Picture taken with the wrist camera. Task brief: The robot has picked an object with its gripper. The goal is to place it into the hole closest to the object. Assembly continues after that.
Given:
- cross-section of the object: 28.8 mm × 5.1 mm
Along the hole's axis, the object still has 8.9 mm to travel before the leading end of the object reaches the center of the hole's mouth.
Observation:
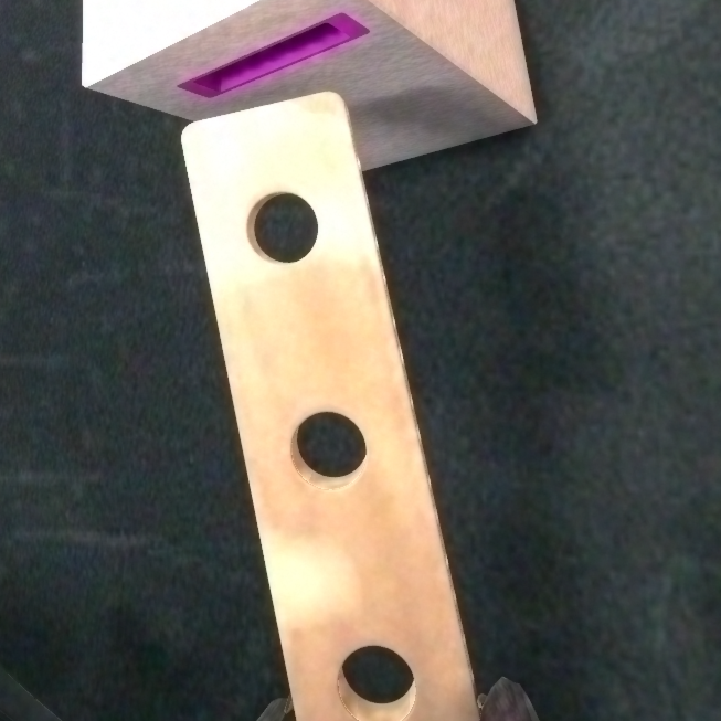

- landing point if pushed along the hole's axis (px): (258, 61)

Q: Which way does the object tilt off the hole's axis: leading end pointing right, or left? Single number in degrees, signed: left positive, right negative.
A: +7.7
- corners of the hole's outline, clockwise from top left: (191, 81), (326, 22), (351, 37), (219, 92)
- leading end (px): (261, 108)
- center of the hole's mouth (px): (267, 60)
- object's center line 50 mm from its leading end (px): (322, 399)

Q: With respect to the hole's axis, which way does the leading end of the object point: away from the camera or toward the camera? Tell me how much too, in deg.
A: toward, 9.2 degrees

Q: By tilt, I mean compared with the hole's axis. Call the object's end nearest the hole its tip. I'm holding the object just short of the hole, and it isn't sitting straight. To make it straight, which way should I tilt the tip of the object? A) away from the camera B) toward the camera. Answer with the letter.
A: A

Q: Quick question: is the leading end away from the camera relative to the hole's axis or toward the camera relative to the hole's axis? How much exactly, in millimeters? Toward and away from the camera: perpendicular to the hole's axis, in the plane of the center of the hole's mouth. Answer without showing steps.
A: away, 0.2 mm
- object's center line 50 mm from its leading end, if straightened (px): (282, 416)
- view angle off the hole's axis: 63.9 degrees

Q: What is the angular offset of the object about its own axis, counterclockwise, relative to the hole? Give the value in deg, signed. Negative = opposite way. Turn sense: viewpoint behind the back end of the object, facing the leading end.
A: -26.2
